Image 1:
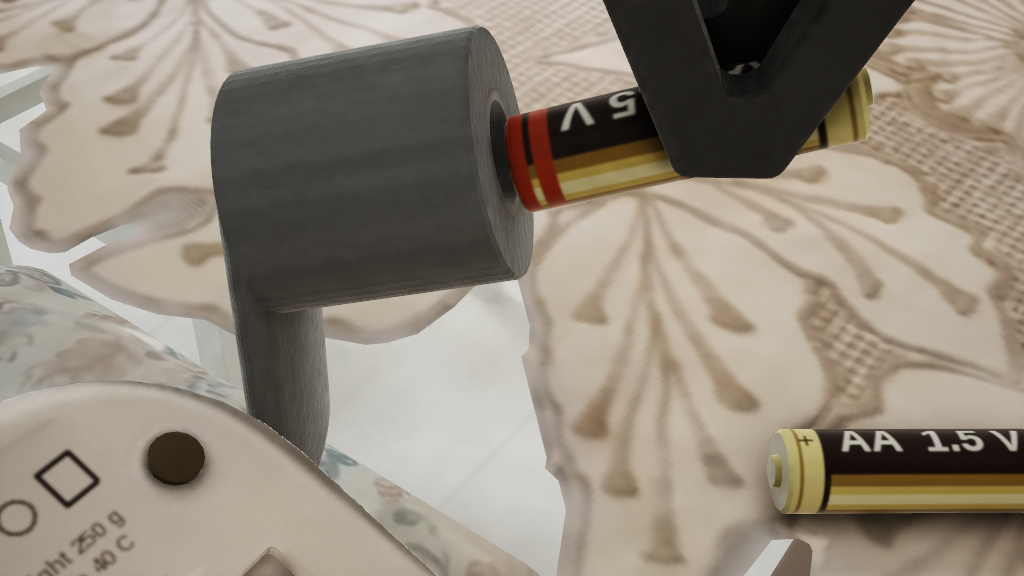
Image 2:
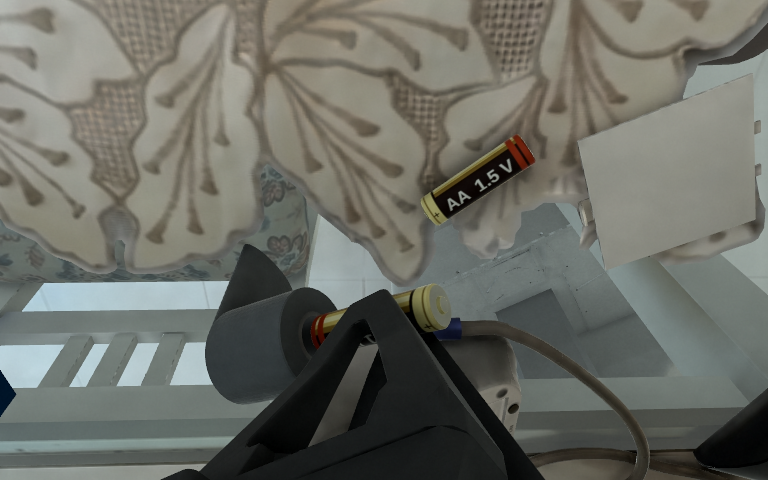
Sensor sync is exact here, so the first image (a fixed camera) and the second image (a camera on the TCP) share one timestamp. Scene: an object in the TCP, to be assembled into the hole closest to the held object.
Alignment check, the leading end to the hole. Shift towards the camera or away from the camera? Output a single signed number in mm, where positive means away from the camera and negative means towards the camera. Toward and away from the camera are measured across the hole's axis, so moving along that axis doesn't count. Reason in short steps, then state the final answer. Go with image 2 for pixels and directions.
Image 2: leading end at x=323, y=334, hole at x=316, y=337
Image 1: leading end at x=515, y=165, hole at x=503, y=152
Let g be the gap along the axis, d the offset away from image 2's camera, and s the offset downward in image 2
s ≈ -0.2 mm
In image 2 it looks 2.5 mm out along the axis: 0.78 g + 0.63 d = 2.5
In image 1 it looks 2.1 mm across the axis (down is positive): 0.99 d - 0.14 s = 2.1
Solving: g = 1.5 mm, d = 2.1 mm
So: -2.1
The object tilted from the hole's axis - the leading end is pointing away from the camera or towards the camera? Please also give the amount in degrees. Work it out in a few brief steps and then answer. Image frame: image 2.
Leading end at x=323, y=334
50 mm back along its center line: x=444, y=304
If it were straight, that would be at x=448, y=303
The difference has a component of 4.0 px towards the camera
At about 1.3 px/mm, that's 4.0 / 1.3 = 3.1 mm
Its back end leans asin(3.1 / 50) = 4° that way, so its leading end points away from the camera
So: away, 4 deg
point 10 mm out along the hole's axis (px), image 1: x=571, y=141
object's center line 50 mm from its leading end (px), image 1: x=869, y=85
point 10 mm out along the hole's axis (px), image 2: x=338, y=331
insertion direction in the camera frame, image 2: [-0.83, 0.29, 0.47]
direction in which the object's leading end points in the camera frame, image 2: [-0.80, 0.29, 0.52]
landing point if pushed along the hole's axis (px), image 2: x=320, y=335
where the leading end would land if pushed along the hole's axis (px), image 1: x=506, y=167
